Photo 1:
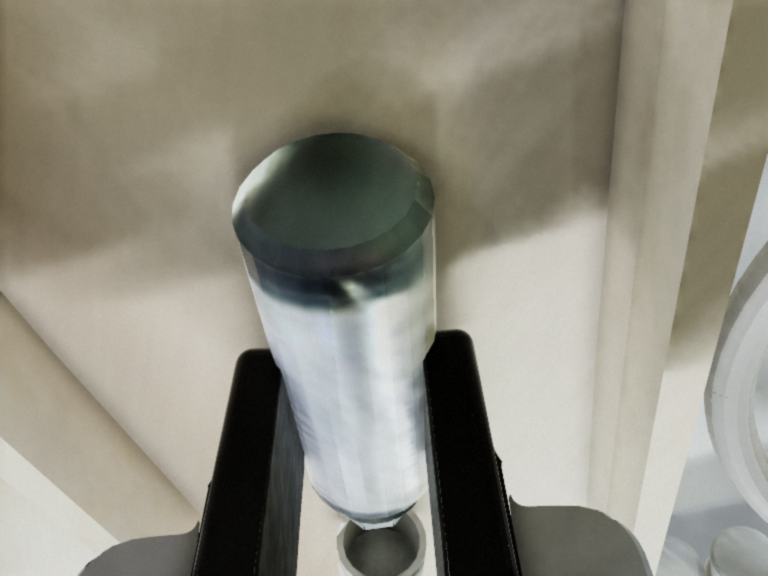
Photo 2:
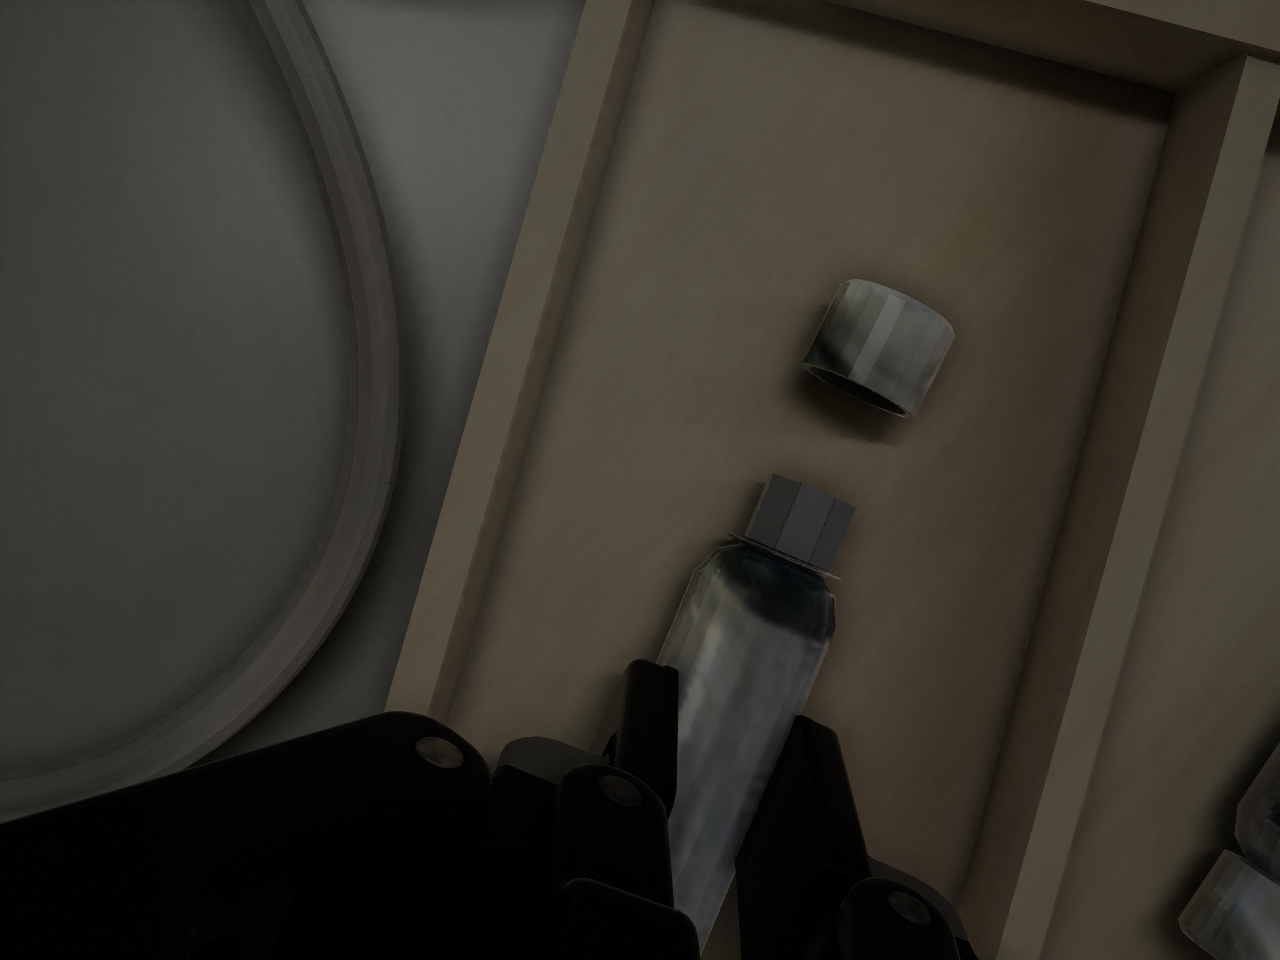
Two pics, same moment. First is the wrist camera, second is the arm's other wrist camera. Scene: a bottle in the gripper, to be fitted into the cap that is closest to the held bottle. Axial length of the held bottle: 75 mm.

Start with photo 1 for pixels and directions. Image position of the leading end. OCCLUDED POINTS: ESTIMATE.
(375, 494)

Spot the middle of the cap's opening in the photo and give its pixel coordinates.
(381, 540)

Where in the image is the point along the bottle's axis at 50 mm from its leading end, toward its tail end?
(348, 328)

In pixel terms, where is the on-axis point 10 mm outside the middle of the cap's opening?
(381, 517)

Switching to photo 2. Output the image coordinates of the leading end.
(812, 490)

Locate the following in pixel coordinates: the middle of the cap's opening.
(856, 390)

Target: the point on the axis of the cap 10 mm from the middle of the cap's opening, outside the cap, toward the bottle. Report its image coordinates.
(824, 454)

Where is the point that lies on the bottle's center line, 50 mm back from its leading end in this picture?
(678, 814)

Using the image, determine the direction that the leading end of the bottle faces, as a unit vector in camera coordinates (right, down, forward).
[0.38, -0.92, -0.01]

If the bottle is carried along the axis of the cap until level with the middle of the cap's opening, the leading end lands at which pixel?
(860, 394)

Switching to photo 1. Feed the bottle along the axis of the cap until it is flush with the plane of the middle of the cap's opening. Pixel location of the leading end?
(375, 530)

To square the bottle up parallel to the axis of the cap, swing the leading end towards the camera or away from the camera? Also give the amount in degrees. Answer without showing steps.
Towards, 1.4 degrees

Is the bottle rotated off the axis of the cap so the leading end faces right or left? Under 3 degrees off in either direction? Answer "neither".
Right

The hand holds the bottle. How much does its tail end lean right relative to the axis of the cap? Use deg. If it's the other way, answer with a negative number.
-4.0

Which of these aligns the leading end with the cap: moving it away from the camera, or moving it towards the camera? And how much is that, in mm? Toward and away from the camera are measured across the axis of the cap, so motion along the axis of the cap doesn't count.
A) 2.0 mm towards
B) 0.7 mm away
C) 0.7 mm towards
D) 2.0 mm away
A

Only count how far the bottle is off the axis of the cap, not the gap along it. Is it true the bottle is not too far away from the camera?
No
